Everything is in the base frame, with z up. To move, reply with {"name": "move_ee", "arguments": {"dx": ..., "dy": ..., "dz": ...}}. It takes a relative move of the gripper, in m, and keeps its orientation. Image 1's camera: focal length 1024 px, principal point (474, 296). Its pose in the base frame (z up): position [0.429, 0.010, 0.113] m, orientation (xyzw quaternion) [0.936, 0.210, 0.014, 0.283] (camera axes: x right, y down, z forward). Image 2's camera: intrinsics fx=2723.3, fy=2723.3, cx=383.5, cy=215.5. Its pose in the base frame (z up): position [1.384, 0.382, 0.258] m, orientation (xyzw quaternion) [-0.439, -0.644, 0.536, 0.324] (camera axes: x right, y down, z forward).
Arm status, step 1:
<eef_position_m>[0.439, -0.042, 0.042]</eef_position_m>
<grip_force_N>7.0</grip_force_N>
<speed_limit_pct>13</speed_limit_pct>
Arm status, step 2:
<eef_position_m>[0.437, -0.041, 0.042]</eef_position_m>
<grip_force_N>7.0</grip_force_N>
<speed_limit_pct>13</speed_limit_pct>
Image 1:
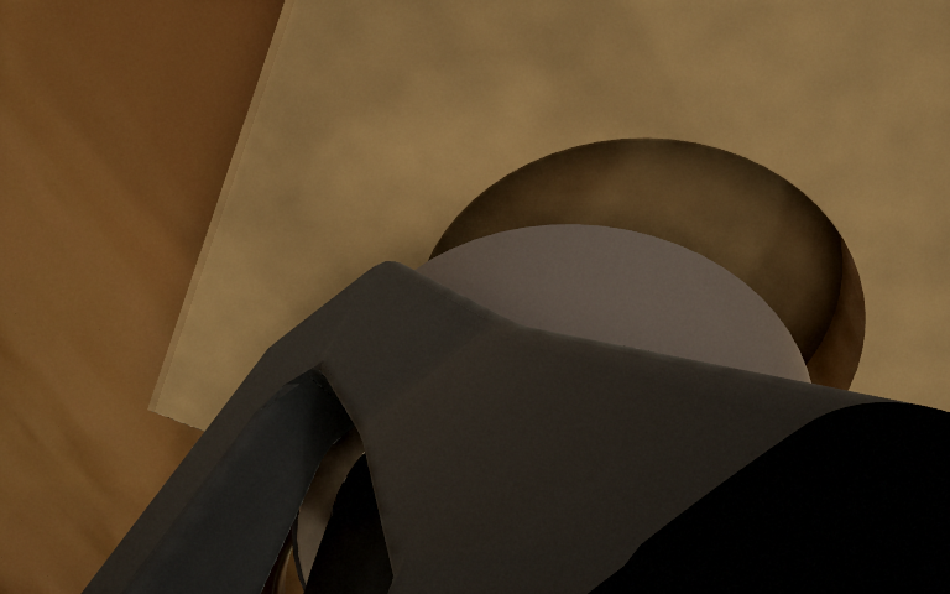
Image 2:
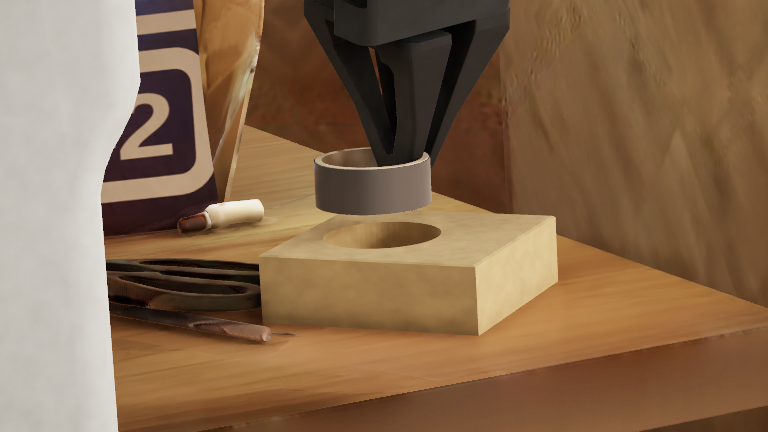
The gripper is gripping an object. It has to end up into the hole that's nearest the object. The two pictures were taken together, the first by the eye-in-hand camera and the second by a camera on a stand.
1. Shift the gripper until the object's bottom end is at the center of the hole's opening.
{"name": "move_ee", "arguments": {"dx": 0.005, "dy": 0.005, "dz": -0.011}}

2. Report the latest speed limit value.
13%

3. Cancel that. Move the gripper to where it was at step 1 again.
{"name": "move_ee", "arguments": {"dx": 0.002, "dy": -0.001, "dz": 0.000}}
